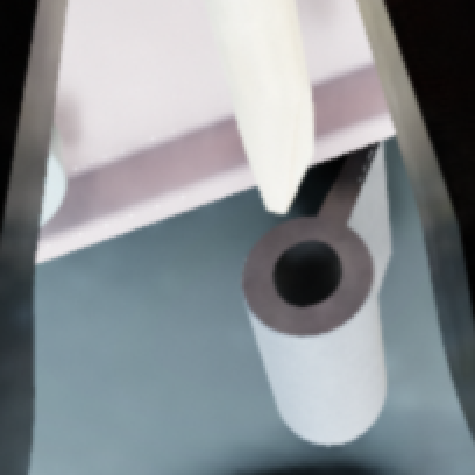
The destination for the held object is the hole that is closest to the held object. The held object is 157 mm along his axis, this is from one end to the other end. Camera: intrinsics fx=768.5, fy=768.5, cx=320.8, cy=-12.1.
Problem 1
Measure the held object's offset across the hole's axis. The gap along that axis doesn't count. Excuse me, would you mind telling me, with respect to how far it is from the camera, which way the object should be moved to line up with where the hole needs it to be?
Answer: Nearer the camera

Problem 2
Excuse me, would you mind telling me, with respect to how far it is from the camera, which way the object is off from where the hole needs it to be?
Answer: Too far from the camera
